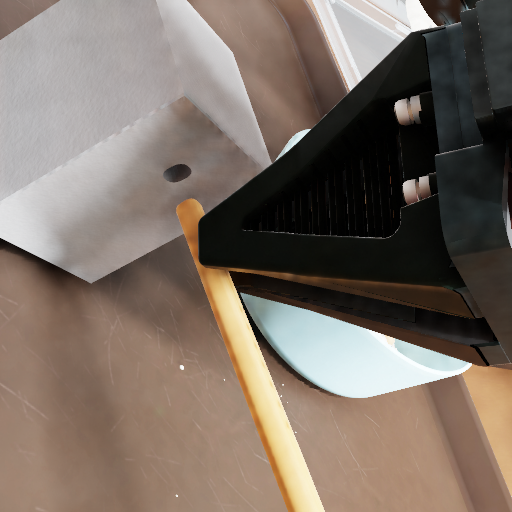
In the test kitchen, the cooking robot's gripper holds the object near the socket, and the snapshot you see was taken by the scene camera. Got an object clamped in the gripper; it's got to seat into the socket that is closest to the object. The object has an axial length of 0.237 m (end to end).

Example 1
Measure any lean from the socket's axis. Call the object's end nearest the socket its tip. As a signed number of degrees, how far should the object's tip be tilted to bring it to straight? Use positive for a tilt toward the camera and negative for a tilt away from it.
+5°
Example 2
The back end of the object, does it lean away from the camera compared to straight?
No
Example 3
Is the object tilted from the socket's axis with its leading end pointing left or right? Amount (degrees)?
Left, 4 degrees
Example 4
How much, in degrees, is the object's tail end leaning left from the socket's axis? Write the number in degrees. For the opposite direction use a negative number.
-4
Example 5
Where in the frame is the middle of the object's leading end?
(187, 205)
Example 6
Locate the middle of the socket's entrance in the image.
(177, 173)
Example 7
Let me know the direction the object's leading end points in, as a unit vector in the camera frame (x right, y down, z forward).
[-0.33, -0.77, 0.55]
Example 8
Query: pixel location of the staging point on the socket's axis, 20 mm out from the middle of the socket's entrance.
(193, 229)
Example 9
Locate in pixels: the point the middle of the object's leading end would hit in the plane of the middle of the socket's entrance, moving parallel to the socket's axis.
(178, 172)
